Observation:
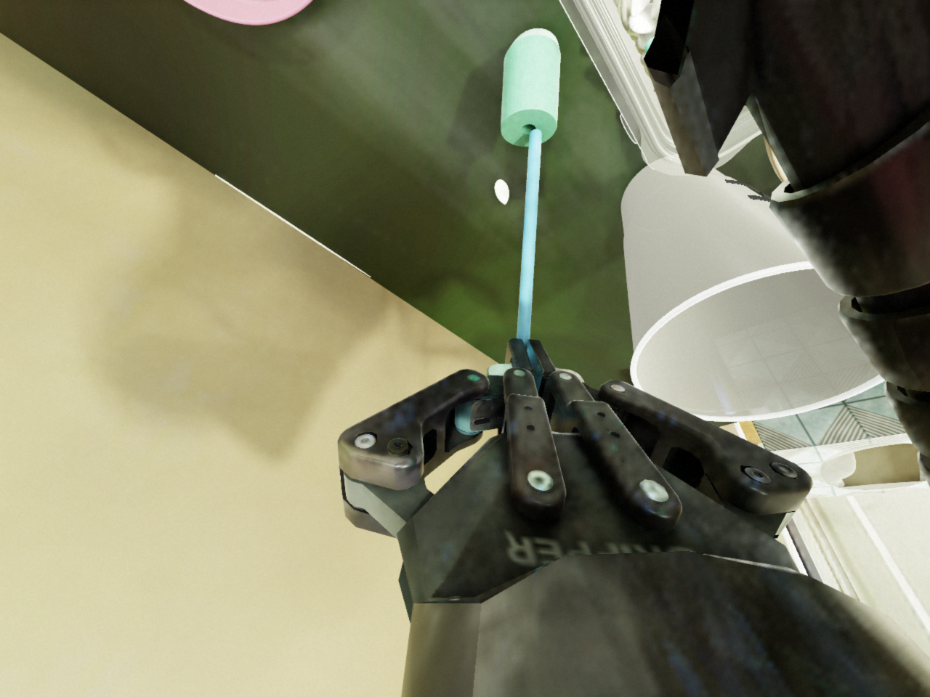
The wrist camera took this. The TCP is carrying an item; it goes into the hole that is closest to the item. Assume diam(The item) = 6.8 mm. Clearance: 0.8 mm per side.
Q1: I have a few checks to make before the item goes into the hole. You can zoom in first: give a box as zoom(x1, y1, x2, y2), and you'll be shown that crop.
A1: zoom(490, 100, 590, 200)
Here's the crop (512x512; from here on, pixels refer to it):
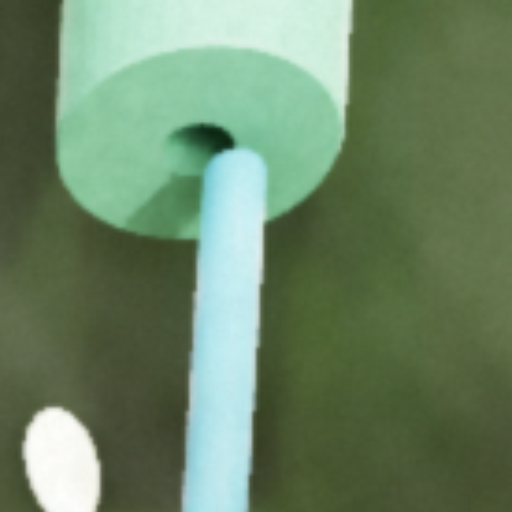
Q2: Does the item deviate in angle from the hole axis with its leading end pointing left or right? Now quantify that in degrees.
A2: 1 degree right
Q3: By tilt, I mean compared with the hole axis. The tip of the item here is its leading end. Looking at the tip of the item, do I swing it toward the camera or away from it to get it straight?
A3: Toward
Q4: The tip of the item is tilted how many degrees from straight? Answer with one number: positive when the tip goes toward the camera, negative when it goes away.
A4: -6°
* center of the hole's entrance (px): x=197, y=150
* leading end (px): x=235, y=167
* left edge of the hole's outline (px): x=158, y=153
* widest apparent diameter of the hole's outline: 77 px
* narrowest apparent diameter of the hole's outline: 51 px
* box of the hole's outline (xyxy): [158, 123, 235, 176]
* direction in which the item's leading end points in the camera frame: [0.08, -0.99, 0.10]
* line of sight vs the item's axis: 50 degrees
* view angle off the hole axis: 56 degrees
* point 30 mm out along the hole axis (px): x=183, y=424
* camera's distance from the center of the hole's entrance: 22.1 cm
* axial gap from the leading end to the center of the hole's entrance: 2.1 mm
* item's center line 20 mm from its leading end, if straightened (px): x=226, y=350
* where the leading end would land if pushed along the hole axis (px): x=236, y=147
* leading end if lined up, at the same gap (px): x=196, y=169
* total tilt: 6 degrees
